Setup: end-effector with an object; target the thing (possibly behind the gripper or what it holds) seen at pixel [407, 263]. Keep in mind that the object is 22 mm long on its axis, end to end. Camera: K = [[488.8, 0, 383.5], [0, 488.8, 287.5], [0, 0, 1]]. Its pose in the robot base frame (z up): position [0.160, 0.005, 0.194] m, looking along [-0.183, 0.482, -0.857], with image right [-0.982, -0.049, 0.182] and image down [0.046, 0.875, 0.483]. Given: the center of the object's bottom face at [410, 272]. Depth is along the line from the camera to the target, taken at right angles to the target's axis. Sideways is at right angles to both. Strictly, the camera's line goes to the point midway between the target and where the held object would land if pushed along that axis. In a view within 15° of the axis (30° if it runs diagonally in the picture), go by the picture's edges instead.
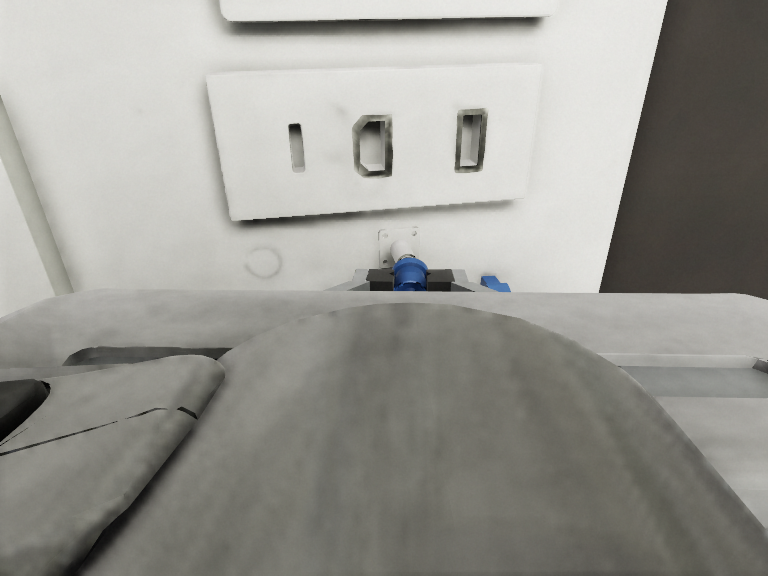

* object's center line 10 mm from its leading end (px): [410, 287]
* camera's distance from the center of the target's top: 19.6 cm
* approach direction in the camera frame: [-0.18, -0.48, 0.86]
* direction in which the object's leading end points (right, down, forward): [0.04, -0.61, 0.79]
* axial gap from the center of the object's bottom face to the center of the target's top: 2 mm
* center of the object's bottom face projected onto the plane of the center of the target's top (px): [408, 269]
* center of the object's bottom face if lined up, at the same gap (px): [408, 266]
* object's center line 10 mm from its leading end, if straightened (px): [416, 284]

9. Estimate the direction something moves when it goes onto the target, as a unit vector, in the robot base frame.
[0.00, 0.00, -1.00]

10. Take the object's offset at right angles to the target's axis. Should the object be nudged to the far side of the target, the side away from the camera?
No

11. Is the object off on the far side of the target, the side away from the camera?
Yes

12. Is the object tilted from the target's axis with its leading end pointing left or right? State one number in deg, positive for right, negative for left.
+15

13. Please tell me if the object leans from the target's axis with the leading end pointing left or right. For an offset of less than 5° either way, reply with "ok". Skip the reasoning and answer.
right

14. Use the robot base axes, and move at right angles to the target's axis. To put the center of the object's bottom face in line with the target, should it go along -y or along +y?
-y

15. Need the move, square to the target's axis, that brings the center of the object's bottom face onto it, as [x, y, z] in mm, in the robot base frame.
[0.7, -2.4, 0.0]

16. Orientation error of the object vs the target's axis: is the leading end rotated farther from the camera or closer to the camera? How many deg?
2° closer
